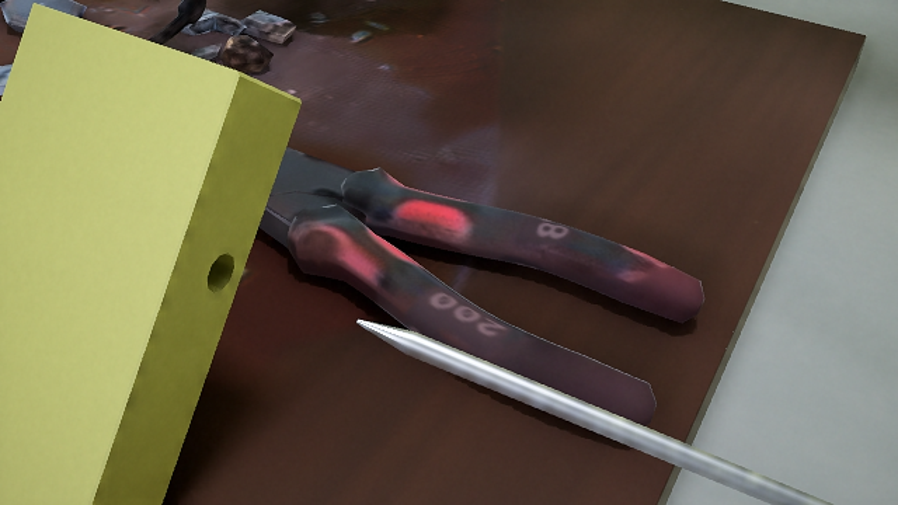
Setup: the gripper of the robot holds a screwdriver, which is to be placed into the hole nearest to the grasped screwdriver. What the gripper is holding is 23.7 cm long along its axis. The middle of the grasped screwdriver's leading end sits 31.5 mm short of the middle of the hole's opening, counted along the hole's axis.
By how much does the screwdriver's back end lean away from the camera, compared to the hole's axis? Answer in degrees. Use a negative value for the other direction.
+20.9
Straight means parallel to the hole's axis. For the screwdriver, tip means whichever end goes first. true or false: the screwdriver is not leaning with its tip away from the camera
true
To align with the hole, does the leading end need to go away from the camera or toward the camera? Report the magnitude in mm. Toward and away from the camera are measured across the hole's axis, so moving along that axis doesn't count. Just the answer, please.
Away, 1 mm
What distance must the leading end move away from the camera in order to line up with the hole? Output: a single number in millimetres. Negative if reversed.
+1
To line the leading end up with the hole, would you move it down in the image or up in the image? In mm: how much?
Down, 2 mm
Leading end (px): [357, 321]
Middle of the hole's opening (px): [220, 272]
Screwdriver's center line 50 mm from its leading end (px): [603, 422]
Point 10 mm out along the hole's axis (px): [262, 290]
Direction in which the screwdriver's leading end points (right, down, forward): [-0.92, -0.38, -0.01]
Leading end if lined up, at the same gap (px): [355, 329]
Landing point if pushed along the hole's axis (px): [222, 264]
